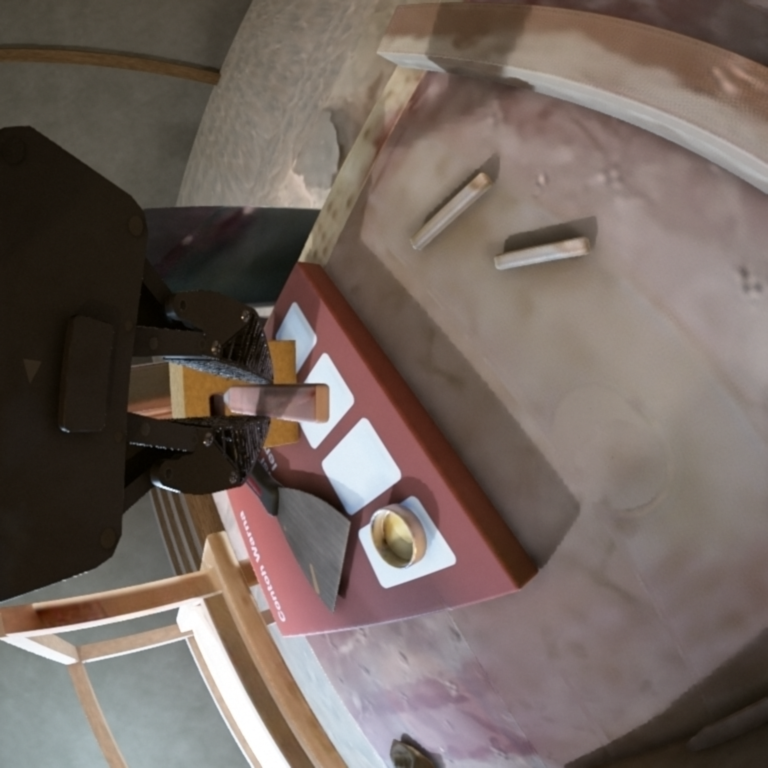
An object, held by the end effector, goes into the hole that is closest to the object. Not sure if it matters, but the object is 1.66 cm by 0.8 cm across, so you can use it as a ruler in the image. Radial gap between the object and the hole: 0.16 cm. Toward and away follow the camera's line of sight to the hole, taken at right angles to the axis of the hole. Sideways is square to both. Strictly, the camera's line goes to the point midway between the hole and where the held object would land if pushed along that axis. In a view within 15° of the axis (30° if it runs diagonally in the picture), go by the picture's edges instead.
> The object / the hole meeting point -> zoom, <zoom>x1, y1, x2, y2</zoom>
<zoom>180, 360, 290, 470</zoom>
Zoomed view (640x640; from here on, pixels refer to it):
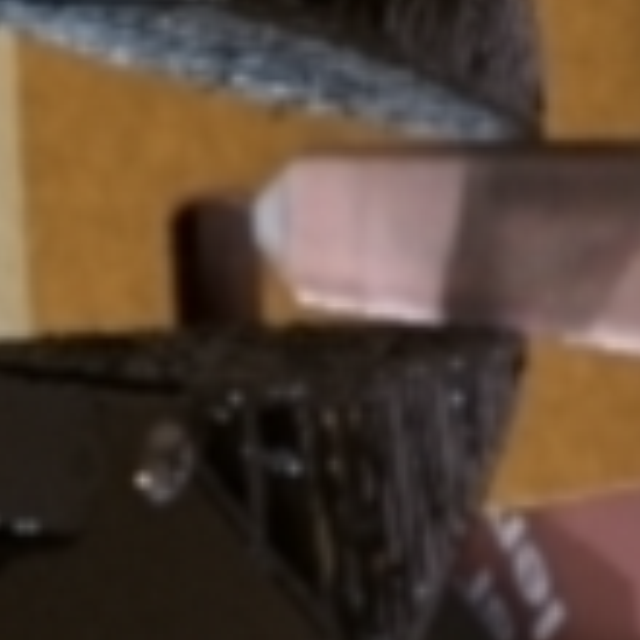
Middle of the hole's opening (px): (217, 280)
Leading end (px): (259, 219)
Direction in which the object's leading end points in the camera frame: [-0.67, 0.01, 0.74]
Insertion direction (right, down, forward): [-0.67, -0.08, 0.74]
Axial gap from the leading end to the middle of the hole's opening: 14.2 mm
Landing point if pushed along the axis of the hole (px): (220, 206)
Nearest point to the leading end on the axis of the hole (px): (256, 297)
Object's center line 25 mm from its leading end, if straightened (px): (338, 244)

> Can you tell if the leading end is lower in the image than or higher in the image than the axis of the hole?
Higher

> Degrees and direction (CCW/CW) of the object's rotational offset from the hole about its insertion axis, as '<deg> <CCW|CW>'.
5 CW

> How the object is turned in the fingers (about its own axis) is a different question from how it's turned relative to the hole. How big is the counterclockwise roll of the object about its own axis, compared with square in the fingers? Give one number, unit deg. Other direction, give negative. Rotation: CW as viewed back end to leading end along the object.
4

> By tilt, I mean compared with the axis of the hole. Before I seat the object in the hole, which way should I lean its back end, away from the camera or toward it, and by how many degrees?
Away from the camera, by 2 degrees.

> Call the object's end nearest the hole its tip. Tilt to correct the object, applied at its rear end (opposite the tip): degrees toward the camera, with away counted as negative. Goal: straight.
-2°

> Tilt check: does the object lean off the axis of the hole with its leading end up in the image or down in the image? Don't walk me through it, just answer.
Down

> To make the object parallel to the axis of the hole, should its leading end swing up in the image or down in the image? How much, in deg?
4 degrees up
